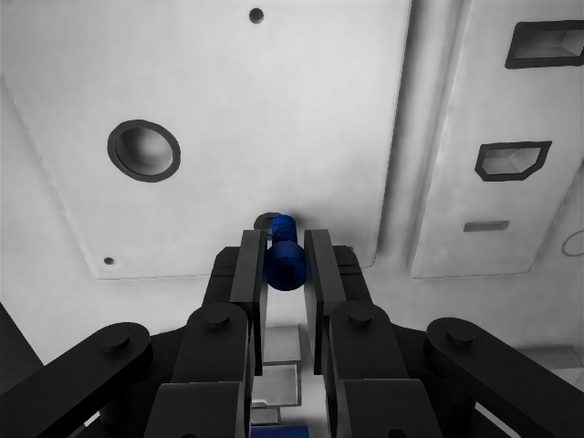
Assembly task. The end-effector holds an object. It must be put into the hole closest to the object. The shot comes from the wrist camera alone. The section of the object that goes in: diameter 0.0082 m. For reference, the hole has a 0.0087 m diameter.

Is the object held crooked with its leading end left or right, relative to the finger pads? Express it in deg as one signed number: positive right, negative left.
-1.0
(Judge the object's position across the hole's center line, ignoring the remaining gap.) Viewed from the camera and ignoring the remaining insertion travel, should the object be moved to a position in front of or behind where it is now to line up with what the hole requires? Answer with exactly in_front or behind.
behind
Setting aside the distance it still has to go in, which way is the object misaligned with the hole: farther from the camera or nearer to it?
Nearer
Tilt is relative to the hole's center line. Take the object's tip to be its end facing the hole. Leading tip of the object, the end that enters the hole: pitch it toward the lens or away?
Toward the lens
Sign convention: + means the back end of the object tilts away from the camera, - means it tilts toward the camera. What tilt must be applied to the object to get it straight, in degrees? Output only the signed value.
+7.9
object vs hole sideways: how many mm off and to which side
4 mm, right
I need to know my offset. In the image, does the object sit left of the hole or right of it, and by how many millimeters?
Right of it, 4 mm
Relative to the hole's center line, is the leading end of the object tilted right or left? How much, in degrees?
Right, 0.1°
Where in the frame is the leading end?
(283, 224)
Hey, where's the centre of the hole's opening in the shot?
(271, 226)
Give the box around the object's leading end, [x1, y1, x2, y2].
[271, 213, 295, 234]
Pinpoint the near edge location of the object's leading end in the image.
(283, 213)
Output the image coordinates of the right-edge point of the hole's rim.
(283, 226)
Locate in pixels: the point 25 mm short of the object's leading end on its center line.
(286, 268)
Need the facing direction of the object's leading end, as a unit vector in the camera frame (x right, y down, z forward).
[-0.04, -0.51, 0.86]
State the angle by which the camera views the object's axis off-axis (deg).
31.1°
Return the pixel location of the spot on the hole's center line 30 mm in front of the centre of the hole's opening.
(272, 289)
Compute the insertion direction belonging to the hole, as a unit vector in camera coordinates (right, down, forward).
[-0.05, -0.62, 0.78]
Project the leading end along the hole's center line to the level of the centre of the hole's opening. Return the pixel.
(283, 216)
